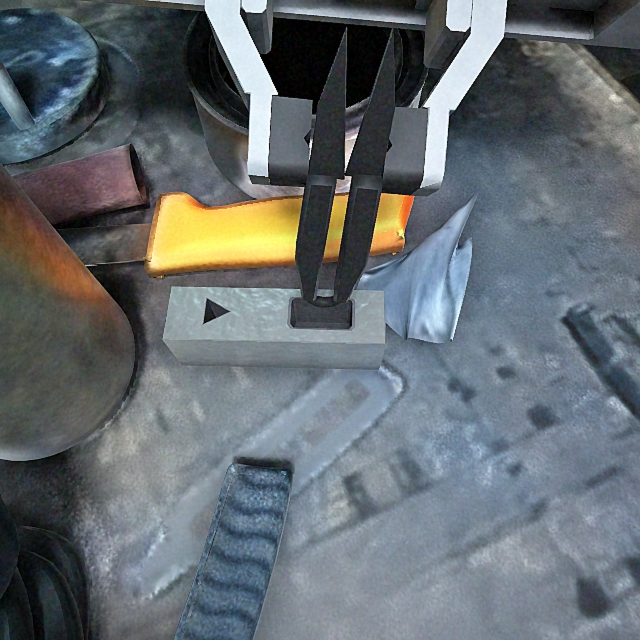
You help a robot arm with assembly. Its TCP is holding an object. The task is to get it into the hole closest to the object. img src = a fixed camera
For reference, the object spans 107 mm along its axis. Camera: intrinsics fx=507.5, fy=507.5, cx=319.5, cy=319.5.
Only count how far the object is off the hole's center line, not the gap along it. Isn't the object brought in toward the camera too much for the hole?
No

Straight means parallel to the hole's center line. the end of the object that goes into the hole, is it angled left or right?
left

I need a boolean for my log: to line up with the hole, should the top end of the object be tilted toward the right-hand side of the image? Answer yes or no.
no

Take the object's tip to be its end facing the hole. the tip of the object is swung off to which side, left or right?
left
